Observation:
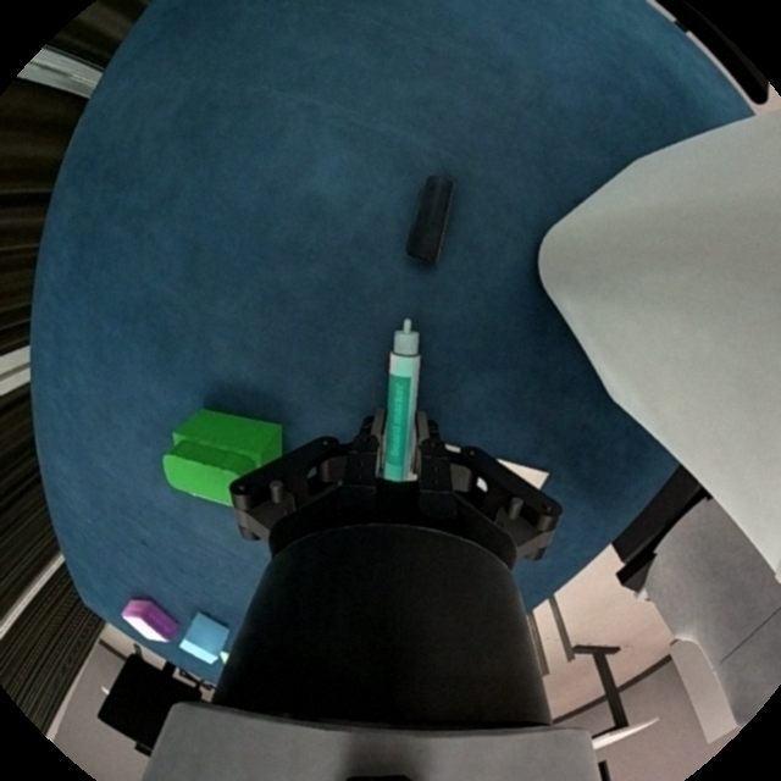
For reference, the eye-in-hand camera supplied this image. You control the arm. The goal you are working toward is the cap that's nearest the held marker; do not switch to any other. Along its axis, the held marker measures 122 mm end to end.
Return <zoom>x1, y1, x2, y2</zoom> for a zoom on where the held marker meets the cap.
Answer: <zoom>270, 180, 480, 390</zoom>
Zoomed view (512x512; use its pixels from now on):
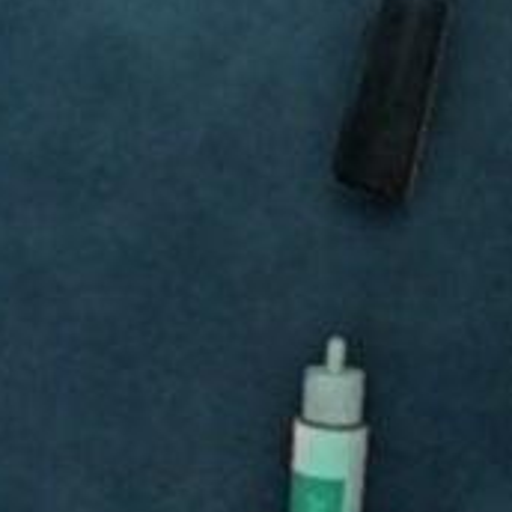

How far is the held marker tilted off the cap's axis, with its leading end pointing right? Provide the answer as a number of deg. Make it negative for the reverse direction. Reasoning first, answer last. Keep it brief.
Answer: Leading end at (336, 337)
30 mm back along its center line: (328, 469)
If it were straight, that would be at (306, 464)
The difference has a component of 22.4 px right
At about 4.4 px/mm, that's 22.4 / 4.4 = 5.1 mm
Its tail end leans asin(5.1 / 30) = 10° that way, so its leading end points left
Answer: -10
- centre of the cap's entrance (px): (371, 189)
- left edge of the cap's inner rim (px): (338, 182)
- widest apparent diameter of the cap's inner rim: 66 px
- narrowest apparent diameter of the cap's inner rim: 3 px
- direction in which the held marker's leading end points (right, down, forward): [0.05, -0.94, -0.33]
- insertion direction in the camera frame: [0.22, -0.91, -0.36]
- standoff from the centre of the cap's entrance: 33.1 mm
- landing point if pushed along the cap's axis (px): (372, 190)
